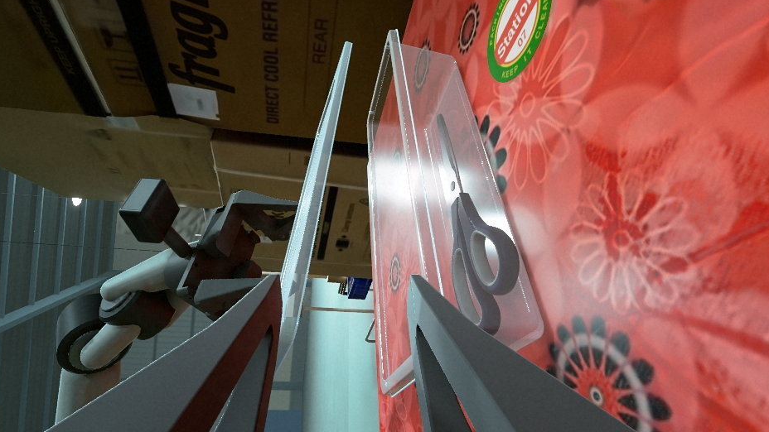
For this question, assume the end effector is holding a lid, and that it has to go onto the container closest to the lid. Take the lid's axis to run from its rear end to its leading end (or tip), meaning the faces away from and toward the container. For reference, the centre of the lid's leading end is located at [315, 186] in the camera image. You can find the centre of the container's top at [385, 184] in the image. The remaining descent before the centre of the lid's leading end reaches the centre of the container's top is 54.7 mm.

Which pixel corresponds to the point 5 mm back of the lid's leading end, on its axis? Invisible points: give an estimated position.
[309, 184]
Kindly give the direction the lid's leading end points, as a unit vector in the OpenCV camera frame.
[0.95, 0.27, 0.16]
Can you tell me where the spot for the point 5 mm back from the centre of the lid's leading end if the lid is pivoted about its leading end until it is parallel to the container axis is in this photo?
[309, 186]
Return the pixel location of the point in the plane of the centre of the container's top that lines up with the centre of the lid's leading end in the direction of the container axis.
[382, 192]
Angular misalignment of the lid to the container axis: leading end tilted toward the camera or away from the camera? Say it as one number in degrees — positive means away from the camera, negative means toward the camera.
2.3
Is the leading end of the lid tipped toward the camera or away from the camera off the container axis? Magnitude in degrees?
away, 2.3°
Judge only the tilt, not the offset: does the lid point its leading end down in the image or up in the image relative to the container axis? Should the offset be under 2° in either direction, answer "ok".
down
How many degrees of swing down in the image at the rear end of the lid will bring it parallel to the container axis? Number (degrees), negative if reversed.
11.0
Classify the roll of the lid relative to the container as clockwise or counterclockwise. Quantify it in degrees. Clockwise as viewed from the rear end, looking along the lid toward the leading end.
counterclockwise, 4.3°
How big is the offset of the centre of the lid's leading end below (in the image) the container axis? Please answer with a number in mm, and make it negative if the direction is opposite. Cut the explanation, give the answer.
7
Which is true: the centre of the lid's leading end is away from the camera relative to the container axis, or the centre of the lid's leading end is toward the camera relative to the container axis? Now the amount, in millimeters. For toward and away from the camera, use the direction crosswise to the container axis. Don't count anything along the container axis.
Hard to tell from this view: probably between 5 mm away and 20 mm away. I'd look again from closer, or from another side.
